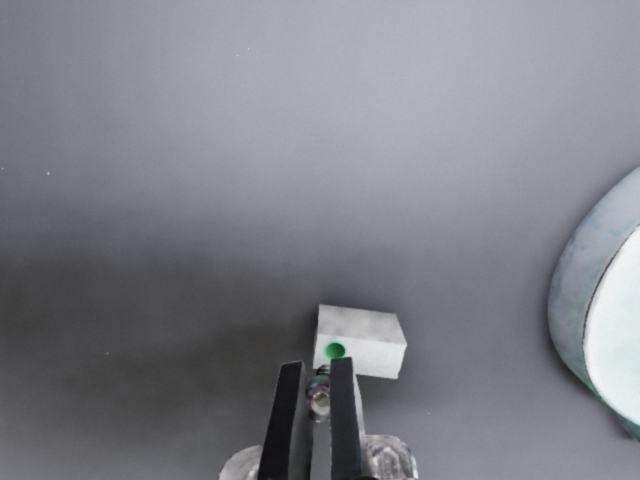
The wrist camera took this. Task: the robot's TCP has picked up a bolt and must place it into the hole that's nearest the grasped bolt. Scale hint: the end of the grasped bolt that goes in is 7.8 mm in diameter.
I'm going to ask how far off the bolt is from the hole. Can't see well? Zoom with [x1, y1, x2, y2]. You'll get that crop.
[240, 320, 390, 470]
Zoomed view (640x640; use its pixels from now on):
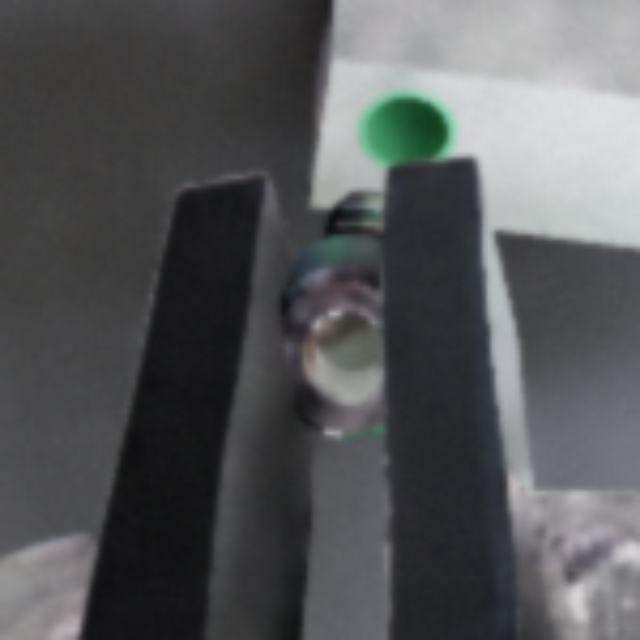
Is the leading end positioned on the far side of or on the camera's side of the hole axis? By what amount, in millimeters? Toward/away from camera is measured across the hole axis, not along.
far side, 3.4 mm
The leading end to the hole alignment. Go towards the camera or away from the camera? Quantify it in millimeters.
towards, 3.4 mm
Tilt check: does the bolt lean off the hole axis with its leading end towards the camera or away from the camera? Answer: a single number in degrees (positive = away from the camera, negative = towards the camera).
23
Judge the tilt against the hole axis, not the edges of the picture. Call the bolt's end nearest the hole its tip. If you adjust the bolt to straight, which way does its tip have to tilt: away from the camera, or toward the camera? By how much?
Toward the camera, 23 degrees
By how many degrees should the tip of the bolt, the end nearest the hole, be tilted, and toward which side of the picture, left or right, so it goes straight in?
3° to the left
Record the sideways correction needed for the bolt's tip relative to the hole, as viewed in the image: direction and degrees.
Left, 3°
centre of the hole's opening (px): (407, 131)
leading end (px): (367, 232)
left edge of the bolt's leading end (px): (326, 230)
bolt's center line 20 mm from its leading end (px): (351, 331)
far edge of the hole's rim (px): (407, 165)
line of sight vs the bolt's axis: 21 deg
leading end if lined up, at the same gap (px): (409, 203)
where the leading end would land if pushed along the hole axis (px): (368, 158)
